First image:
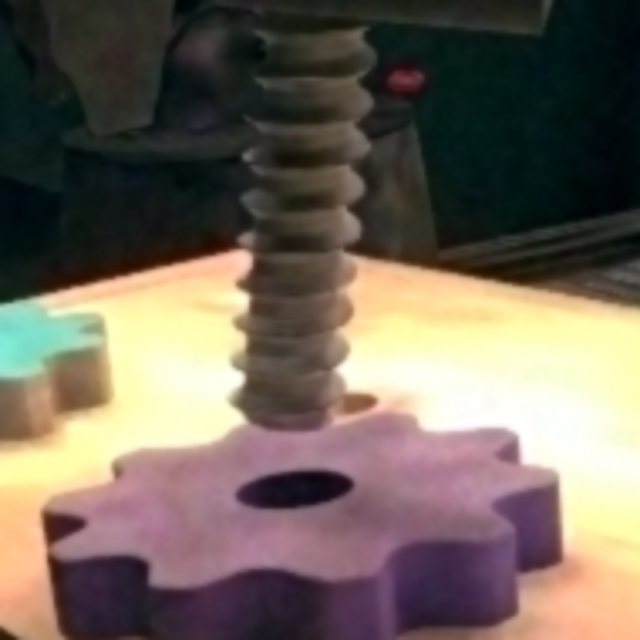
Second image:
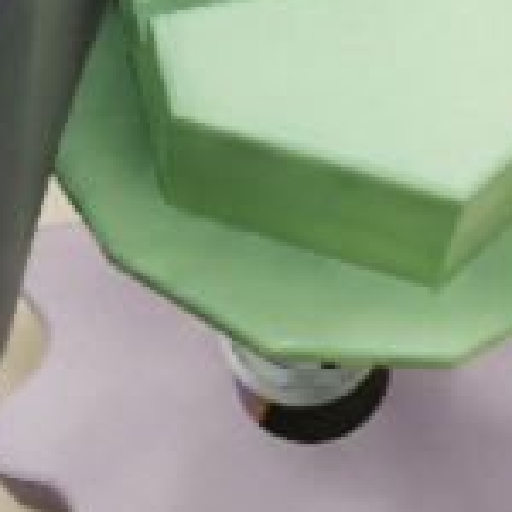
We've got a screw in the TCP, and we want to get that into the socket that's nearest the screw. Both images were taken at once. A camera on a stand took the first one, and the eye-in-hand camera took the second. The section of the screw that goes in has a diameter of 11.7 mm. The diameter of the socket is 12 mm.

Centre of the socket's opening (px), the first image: (294, 488)
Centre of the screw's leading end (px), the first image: (280, 415)
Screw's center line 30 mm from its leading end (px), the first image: (304, 115)
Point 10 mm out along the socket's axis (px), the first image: (284, 393)
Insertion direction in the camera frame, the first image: [0.10, 0.93, 0.36]
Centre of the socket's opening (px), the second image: (311, 366)
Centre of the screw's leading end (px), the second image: (291, 335)
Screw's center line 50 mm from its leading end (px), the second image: (358, 15)
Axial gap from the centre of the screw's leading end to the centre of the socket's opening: 7.9 mm
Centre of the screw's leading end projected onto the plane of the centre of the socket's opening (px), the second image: (305, 372)
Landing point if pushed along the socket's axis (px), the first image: (288, 489)

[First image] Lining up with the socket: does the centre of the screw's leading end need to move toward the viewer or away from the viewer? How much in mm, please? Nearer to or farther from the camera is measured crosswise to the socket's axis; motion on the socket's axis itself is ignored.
Away, 0.3 mm

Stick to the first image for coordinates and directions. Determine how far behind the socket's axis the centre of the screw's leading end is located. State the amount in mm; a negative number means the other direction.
-0.3

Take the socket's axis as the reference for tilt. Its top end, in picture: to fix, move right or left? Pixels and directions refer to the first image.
left

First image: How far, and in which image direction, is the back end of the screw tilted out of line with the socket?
10° to the right

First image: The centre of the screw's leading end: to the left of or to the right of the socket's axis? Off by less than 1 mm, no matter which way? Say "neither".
neither

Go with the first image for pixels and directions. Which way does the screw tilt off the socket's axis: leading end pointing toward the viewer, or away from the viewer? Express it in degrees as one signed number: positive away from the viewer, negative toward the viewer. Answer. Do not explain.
6

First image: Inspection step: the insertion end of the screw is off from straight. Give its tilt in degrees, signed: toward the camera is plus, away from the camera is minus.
-6°
